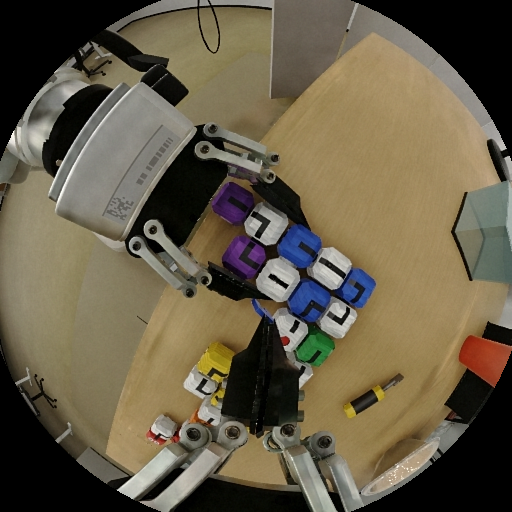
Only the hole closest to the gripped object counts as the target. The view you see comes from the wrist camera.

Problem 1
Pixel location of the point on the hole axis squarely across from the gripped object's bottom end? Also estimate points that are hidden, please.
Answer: (279, 283)

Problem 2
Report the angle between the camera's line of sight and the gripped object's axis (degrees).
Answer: 21.9

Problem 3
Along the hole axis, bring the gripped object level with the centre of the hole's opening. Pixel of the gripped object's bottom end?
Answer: (259, 302)

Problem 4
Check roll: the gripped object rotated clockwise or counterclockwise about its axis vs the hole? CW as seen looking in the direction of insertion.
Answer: Clockwise

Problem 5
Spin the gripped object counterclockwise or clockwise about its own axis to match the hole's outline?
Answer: Counterclockwise

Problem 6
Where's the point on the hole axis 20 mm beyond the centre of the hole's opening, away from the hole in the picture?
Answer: (281, 285)

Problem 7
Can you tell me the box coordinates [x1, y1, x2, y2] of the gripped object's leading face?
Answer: [251, 297, 267, 313]

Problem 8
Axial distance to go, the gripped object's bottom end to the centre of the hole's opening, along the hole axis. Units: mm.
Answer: Unclear from nearly end-on: roughly 1 to 16 mm. A side view would settle it.

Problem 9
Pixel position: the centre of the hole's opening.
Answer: (278, 281)

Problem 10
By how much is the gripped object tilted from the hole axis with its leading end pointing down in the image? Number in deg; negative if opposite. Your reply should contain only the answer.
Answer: -4.4

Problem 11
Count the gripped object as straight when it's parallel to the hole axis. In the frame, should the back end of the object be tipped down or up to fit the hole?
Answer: up

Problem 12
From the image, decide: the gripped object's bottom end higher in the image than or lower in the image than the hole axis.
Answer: Lower

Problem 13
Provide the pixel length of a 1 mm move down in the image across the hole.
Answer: 1.3

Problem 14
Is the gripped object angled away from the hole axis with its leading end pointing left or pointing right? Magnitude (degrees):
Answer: 10.2° left

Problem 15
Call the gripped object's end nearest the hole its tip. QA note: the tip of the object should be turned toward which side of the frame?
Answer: Right

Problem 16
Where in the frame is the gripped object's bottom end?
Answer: (259, 305)
